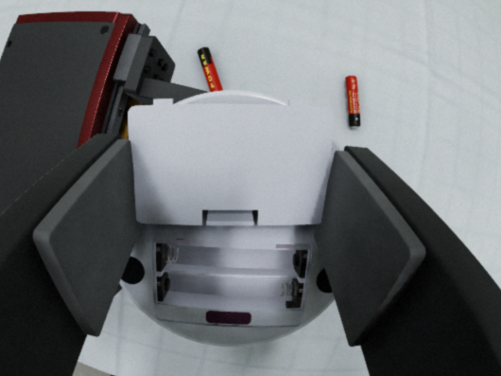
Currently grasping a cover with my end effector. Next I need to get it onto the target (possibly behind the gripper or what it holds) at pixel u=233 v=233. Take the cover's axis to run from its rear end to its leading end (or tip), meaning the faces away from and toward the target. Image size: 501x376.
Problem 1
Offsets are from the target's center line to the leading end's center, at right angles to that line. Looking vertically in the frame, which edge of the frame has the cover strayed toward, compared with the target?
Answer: The top edge
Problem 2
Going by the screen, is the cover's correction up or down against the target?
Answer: The correction is down on the screen.
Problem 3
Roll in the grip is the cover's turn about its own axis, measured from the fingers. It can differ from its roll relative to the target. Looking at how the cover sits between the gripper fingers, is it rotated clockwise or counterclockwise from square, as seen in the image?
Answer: Counterclockwise
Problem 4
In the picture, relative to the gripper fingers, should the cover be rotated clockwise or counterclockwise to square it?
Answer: It should be rotated clockwise.
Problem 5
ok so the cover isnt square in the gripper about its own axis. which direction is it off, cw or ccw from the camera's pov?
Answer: ccw
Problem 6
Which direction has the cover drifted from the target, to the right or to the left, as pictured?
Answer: It has drifted to the left.
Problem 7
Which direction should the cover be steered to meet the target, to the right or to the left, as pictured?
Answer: It should be steered to the right.
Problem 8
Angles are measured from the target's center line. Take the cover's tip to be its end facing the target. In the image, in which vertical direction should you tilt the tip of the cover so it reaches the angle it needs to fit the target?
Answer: Down
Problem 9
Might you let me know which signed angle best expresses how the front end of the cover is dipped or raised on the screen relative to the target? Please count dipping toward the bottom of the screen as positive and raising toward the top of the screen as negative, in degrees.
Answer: -12°
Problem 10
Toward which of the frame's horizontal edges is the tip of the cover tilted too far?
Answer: Toward the top edge
